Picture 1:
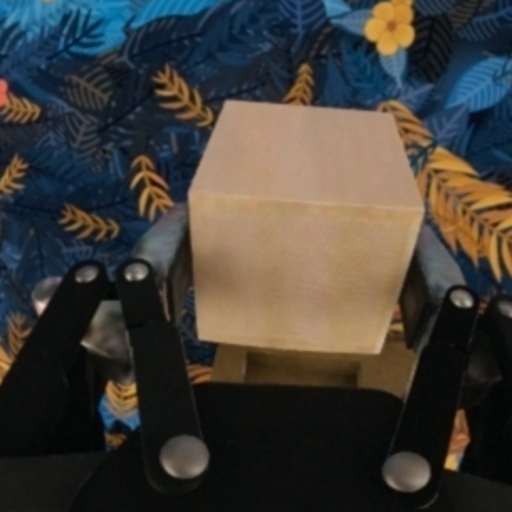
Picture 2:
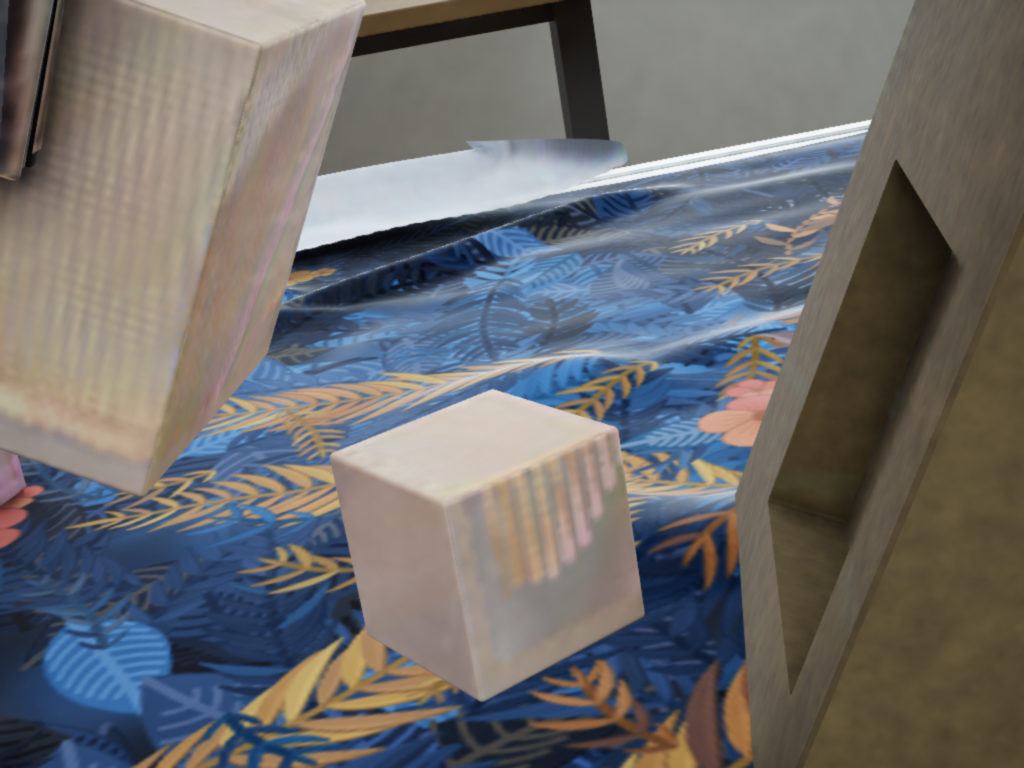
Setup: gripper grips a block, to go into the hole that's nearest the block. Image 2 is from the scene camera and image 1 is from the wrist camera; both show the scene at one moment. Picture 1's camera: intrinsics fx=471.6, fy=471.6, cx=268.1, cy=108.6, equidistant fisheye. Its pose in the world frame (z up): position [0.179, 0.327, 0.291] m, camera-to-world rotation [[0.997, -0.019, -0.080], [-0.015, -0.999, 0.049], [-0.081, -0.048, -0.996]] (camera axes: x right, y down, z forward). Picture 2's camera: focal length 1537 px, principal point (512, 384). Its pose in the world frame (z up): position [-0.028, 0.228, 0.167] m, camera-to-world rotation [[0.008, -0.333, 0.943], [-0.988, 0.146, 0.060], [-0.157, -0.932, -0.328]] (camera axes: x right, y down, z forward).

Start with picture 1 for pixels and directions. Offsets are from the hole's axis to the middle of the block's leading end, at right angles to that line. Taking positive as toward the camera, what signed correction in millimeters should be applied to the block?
-4.2 mm

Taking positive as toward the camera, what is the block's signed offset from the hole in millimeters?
+4.2 mm

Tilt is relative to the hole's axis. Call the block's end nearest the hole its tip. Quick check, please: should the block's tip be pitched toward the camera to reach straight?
Yes

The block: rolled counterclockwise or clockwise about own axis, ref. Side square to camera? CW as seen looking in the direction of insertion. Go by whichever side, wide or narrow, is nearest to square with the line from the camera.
Counterclockwise

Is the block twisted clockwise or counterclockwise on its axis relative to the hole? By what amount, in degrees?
Counterclockwise, 1°

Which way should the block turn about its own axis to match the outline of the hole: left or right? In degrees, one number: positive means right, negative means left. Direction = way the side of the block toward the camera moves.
-1

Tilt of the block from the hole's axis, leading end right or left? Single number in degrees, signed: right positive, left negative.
-1

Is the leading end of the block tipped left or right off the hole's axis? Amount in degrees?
Left, 1°

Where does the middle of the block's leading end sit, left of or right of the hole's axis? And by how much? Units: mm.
Left, 9.9 mm

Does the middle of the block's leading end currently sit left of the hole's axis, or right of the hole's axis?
Left

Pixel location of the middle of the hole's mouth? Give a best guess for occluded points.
(300, 402)

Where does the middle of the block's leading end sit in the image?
(293, 287)

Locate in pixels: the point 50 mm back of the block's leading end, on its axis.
(305, 173)

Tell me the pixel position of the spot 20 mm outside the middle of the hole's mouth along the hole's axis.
(304, 380)

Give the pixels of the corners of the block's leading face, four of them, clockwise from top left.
(224, 231), (366, 242), (379, 354), (197, 340)

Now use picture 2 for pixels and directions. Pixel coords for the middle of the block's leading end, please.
(265, 228)

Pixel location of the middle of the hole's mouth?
(847, 405)

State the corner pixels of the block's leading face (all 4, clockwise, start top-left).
(262, 45), (368, 0), (267, 356), (143, 501)

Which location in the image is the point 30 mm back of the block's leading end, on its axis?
(55, 156)

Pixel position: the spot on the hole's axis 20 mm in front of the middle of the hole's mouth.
(711, 365)

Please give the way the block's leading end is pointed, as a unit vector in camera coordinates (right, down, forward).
[0.95, 0.33, 0.00]

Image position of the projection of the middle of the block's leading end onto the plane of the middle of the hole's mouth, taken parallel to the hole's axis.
(864, 407)

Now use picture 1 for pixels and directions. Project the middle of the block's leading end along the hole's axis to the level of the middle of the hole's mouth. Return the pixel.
(279, 407)
